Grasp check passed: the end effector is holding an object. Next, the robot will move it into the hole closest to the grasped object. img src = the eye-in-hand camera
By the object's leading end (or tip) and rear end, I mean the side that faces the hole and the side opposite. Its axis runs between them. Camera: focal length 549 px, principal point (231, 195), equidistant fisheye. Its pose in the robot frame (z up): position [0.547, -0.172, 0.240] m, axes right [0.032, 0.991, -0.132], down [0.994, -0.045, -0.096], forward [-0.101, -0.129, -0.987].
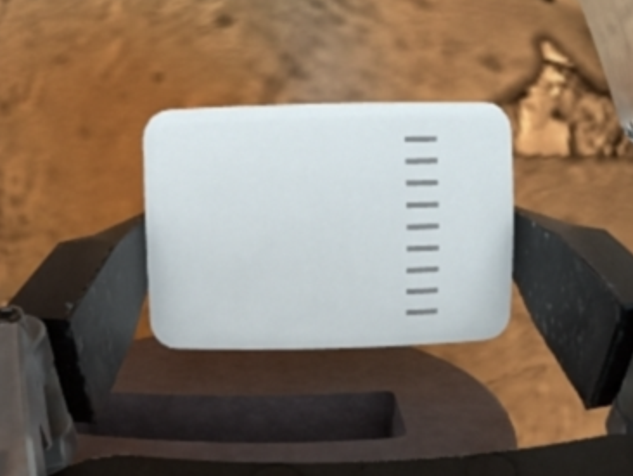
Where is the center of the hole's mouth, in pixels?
(227, 417)
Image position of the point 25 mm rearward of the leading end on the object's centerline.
(330, 229)
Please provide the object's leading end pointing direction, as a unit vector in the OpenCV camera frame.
[0.03, 1.00, 0.03]
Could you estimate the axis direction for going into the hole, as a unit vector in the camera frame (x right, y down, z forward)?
[0.06, 0.99, 0.10]
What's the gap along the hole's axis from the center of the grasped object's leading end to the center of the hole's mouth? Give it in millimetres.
18.2 mm
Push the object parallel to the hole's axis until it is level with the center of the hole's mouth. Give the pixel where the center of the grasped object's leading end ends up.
(331, 406)
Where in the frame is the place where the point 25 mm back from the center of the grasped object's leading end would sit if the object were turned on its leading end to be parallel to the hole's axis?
(329, 230)
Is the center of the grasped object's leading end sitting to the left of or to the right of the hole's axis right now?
right
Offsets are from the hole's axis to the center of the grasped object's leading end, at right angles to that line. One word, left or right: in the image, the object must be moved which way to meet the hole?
left
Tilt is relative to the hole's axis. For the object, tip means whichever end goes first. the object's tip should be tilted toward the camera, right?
no
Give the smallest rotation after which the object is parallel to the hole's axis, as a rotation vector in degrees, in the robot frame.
[0, 4, 1]
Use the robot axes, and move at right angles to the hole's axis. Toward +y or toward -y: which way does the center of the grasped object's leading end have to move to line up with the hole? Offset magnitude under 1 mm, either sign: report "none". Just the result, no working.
-y
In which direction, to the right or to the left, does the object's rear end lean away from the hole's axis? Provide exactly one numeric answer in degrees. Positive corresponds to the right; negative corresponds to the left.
1
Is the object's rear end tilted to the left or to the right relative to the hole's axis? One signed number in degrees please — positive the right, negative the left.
1
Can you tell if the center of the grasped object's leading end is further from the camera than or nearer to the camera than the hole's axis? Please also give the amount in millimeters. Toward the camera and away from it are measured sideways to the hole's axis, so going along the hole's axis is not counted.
3.3 mm further
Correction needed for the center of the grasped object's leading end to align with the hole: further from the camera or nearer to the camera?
nearer
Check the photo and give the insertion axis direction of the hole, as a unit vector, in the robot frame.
[0.98, 0.00, -0.20]
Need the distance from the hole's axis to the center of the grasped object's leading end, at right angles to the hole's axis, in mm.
25.0
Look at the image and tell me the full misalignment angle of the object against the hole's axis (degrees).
4
